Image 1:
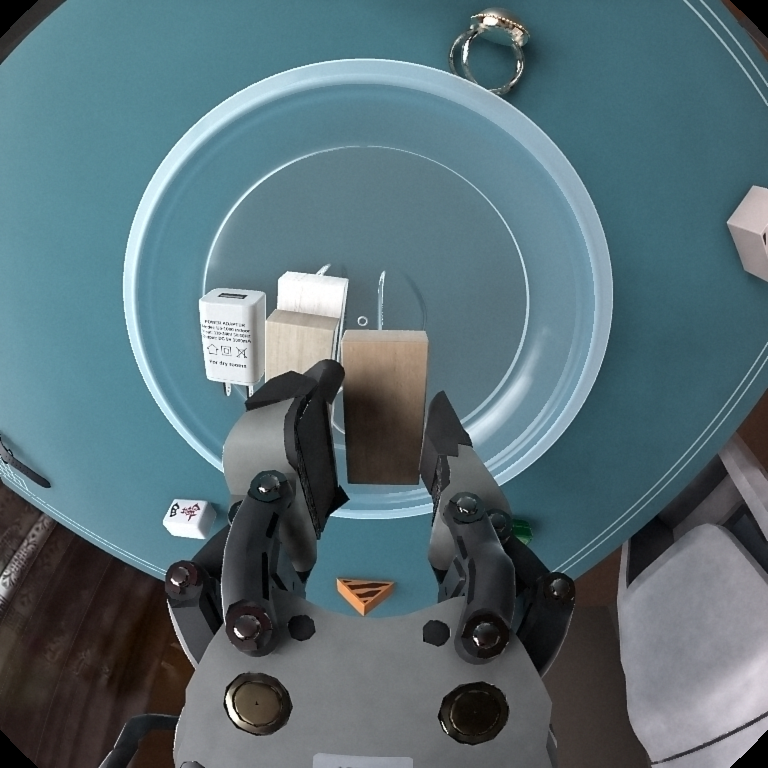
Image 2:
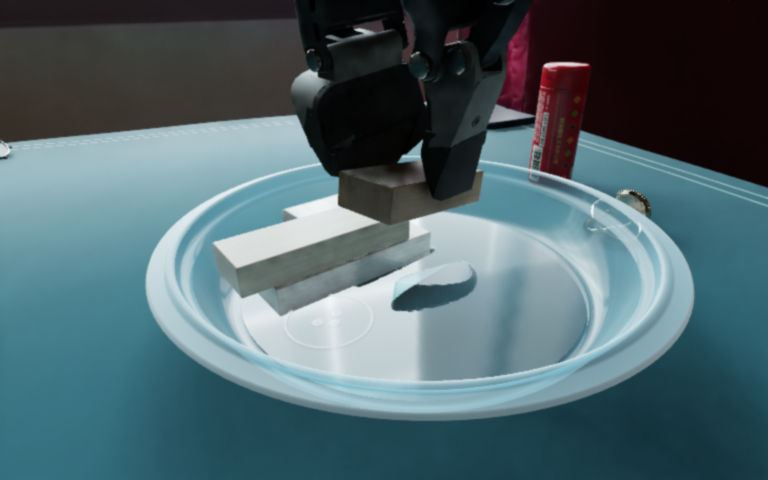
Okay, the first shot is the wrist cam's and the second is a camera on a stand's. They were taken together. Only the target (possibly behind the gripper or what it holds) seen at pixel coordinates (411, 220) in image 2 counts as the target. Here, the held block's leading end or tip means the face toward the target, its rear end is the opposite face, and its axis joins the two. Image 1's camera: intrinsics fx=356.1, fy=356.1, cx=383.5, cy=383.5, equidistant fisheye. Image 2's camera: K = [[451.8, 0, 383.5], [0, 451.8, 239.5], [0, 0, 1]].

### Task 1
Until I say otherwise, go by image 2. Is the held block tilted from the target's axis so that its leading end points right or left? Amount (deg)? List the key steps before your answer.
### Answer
Leading end at x=412, y=203
10 mm back along its center line: x=414, y=180
If it were straight, that would be at x=412, y=181
The difference has a component of 2.2 px right
At about 2.4 px/mm, that's 2.2 / 2.4 = 0.9 mm
Its rear end leans asin(0.9 / 10) = 5° that way, so its leading end points left
Answer: Left, 5°
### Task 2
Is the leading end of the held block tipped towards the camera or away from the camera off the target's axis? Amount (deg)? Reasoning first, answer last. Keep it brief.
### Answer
If it were straight, the held block would be seen about 68° from end-on
It's seen about 74° from end-on
Its rear end leans 74 - 68 = 6° away from the camera, so its leading end points towards the camera
Answer: Towards, 6°
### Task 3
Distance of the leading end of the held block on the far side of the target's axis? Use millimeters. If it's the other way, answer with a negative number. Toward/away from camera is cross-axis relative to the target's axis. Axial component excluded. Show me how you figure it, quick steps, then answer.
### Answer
Image 2: leading end at x=412, y=203, target at x=411, y=220
Image 1: leading end at x=384, y=403, target at x=355, y=352
Let g be the gap along the axis, d the offset away from image 2's camera, and s the offset to the right in image 2
s ≈ 0.5 mm
In image 2 it looks 6.9 mm out along the axis: 0.91 g + 0.41 d = 6.9
In image 1 it looks 15.0 mm across the axis (right is positive): -0.79 d + 0.62 s = 15.0
Solving: g = 16.0 mm, d = -18.6 mm
Answer: -18.6
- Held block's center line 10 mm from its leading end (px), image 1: x=384, y=415
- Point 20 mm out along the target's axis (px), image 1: x=350, y=377
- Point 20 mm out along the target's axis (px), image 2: x=411, y=180
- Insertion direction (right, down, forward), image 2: [0.01, 0.89, 0.45]
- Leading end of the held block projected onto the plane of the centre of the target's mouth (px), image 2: x=411, y=237
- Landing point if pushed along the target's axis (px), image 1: x=385, y=381
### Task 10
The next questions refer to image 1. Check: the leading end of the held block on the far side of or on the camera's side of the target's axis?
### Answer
Far side
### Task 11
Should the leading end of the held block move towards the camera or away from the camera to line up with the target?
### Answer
Towards
